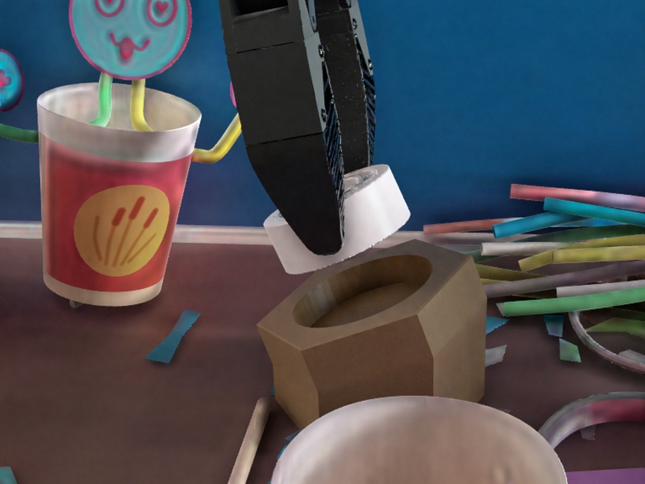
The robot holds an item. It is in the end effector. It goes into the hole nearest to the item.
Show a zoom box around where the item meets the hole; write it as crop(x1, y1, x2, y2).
crop(220, 160, 490, 430)
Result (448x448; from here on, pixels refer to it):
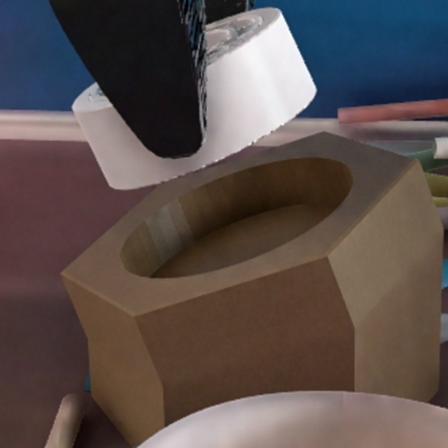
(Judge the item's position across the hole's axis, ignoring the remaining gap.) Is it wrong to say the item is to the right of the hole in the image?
No
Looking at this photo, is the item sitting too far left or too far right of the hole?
It's sitting too far right.
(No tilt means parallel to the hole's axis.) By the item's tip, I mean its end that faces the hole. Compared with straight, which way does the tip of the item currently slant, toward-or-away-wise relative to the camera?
Toward the camera
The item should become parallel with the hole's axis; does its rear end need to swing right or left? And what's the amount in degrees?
Right, 4 degrees
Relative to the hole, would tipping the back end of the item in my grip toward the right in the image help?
Yes
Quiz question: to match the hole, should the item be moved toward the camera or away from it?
Away from it
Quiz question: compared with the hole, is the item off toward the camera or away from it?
Toward it
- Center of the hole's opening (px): (235, 215)
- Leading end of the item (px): (212, 136)
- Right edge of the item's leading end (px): (316, 88)
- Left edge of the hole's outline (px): (120, 260)
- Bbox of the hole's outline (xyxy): [119, 157, 353, 278]
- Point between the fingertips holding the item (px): (206, 133)
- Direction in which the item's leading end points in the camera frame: [0.42, 0.89, 0.20]
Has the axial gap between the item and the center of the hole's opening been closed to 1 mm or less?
No
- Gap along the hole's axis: 21.0 mm
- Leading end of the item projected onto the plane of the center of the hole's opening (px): (243, 217)
